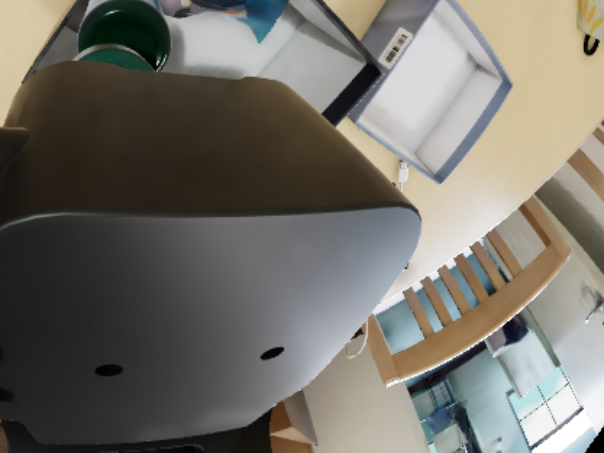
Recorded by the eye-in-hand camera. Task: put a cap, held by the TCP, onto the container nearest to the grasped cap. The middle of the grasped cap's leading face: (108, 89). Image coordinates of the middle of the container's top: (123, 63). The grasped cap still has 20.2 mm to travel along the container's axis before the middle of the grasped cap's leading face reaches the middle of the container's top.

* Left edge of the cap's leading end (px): (61, 88)
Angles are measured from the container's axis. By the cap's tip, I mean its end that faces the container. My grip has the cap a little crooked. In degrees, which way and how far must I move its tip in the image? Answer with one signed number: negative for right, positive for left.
-6°
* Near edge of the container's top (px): (125, 31)
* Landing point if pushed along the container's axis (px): (109, 70)
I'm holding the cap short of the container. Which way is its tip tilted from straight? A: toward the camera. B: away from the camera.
B
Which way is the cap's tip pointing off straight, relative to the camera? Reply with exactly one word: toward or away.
away
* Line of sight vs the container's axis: 22 degrees
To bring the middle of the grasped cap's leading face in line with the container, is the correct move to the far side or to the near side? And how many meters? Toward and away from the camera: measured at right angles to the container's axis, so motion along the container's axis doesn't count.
Near side, 0.004 m
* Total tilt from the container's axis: 13 degrees
